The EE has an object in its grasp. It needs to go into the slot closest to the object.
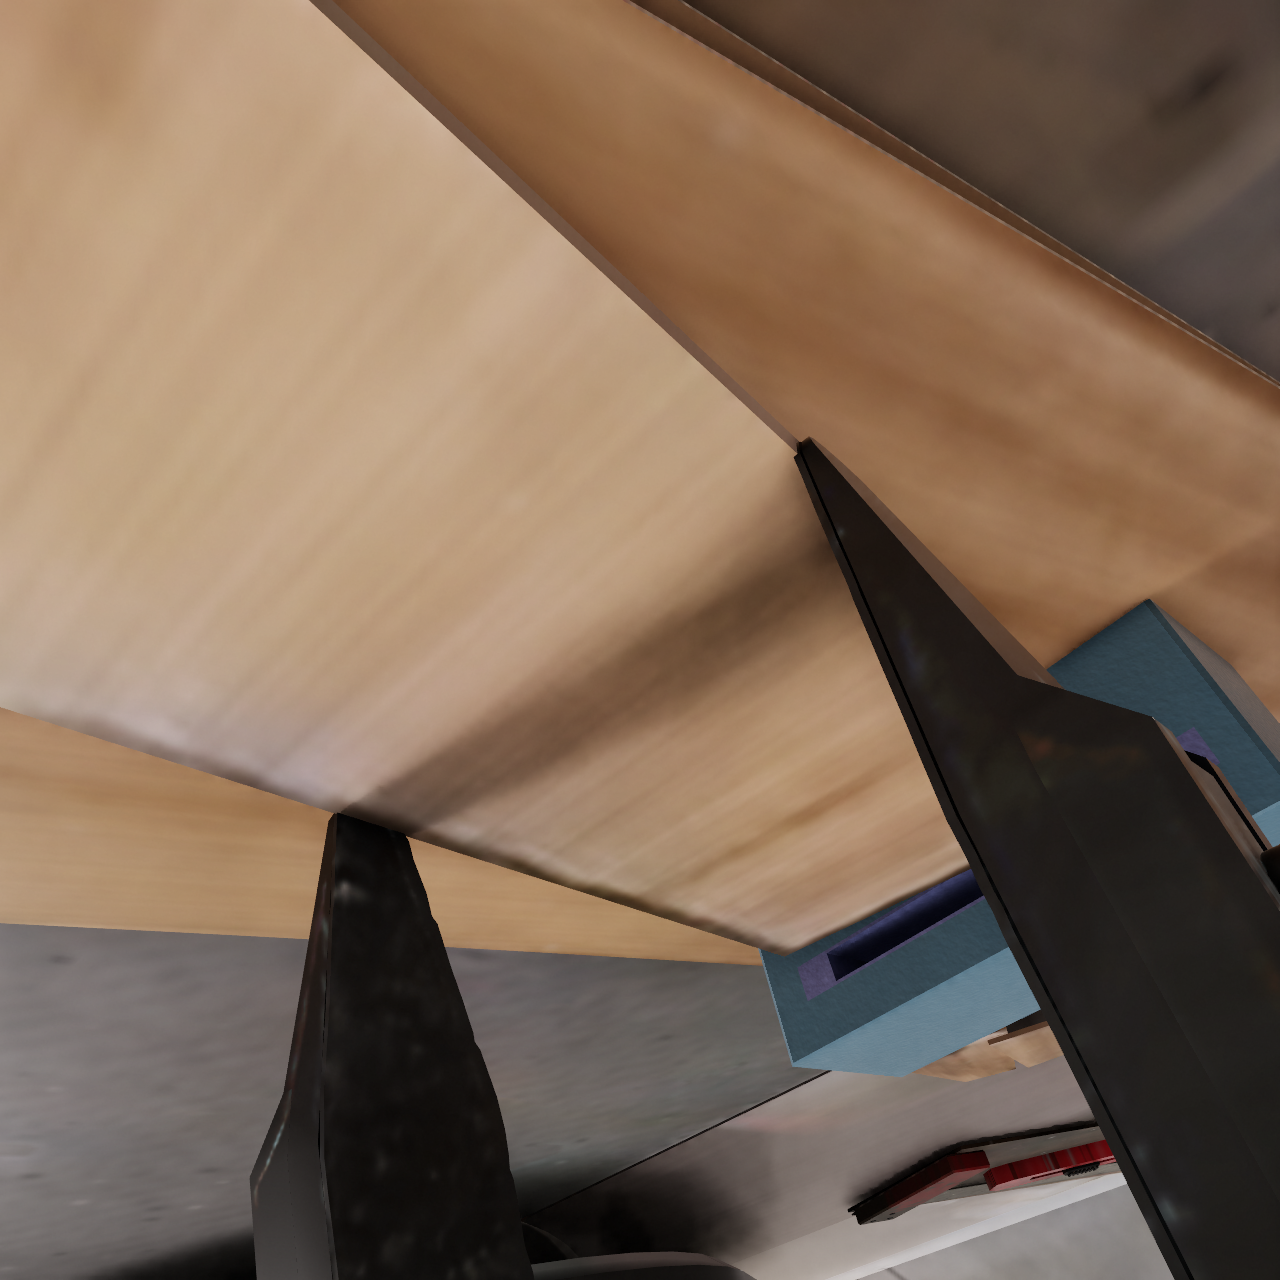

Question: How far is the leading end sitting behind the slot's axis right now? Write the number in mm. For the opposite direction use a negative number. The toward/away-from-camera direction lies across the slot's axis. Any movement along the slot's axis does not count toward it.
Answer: -2
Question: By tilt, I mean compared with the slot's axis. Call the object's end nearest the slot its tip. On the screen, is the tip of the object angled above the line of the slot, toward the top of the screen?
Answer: No
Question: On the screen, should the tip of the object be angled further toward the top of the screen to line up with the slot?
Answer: Yes
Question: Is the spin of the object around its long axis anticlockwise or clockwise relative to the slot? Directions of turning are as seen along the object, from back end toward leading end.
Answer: clockwise
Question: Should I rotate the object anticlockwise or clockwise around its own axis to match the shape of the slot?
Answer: anticlockwise
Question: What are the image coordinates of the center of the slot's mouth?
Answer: (978,879)
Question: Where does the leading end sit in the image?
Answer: (947,869)
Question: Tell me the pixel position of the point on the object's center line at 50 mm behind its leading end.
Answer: (750,764)
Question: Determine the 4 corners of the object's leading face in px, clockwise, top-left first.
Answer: (780,939), (1141,764), (1152,783), (785,956)
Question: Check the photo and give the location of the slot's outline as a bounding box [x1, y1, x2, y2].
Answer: [826, 757, 1170, 981]
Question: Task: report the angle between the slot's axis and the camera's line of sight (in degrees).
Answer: 31.6°
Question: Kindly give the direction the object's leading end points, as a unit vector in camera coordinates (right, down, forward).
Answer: [0.67, 0.40, 0.63]
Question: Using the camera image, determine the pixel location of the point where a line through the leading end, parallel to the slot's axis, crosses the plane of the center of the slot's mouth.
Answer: (991,884)
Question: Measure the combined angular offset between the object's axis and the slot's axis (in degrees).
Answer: 7.0°
